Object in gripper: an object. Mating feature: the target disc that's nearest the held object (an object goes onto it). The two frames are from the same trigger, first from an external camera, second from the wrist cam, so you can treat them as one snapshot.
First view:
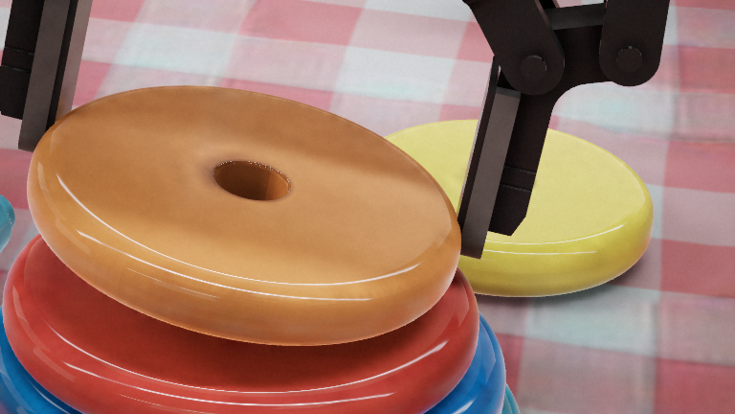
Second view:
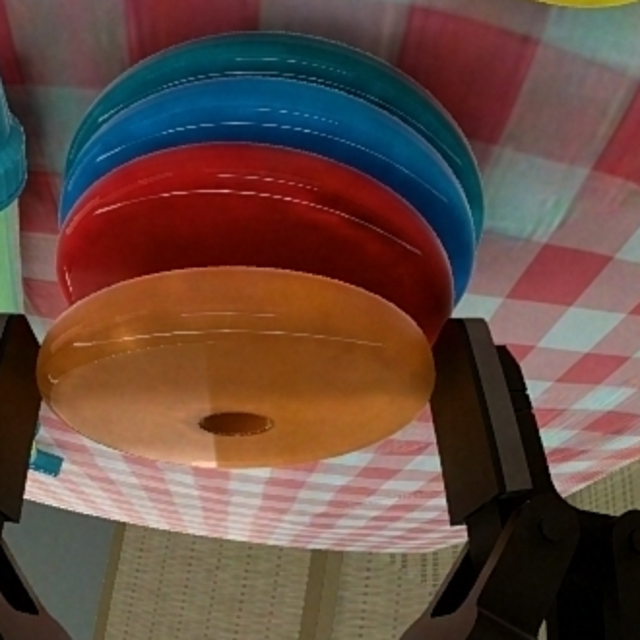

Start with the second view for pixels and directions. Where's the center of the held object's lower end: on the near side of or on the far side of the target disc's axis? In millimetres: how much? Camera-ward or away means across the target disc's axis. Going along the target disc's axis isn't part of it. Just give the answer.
far side, 1.2 mm

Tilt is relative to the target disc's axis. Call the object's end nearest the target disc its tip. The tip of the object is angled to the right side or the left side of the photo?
It is angled to the left side.
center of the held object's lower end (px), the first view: [240, 235]
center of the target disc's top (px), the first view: [243, 281]
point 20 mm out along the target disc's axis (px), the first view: [249, 194]
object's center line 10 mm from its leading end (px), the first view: [249, 193]
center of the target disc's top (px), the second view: [246, 329]
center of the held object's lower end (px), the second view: [235, 372]
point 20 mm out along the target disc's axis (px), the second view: [235, 407]
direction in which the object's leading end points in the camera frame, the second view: [-0.01, -0.81, 0.59]
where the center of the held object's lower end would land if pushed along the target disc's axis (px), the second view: [241, 331]
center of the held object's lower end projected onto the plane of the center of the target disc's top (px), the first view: [237, 282]

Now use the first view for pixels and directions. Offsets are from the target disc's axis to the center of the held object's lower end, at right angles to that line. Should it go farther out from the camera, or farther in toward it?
Farther out from the camera, 1.0 mm.

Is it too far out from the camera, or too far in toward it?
Too far in toward the camera, 1.0 mm.
